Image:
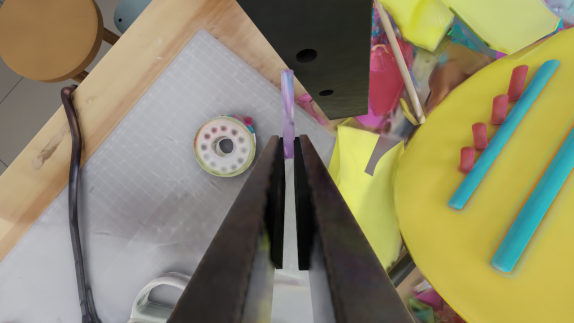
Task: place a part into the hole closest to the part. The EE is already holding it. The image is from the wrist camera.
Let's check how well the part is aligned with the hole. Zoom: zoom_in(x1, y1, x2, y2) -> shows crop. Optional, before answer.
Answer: zoom_in(230, 20, 350, 140)
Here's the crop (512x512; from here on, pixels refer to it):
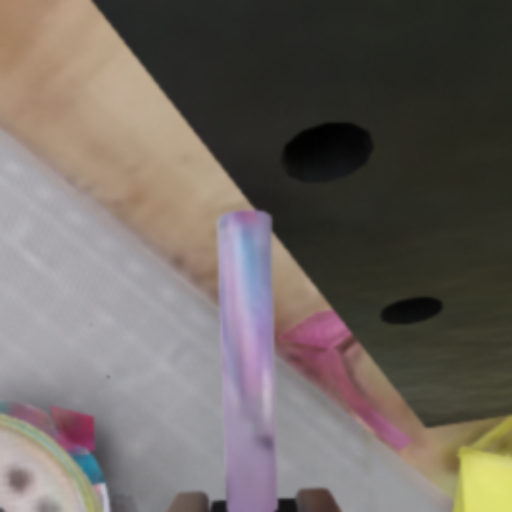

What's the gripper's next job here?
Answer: Tilt the part's tail end 11 degrees towards the camera, pivoting on its leading end. Move the part 8.9 mm right and 4.4 mm towards the camera. Then push it straight in.

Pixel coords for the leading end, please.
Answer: (244, 218)

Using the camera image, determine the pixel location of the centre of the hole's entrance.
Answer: (326, 154)

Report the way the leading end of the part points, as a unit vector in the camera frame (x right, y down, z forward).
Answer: [-0.03, -0.99, -0.14]

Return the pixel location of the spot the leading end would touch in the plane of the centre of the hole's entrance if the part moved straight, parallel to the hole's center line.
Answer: (242, 188)
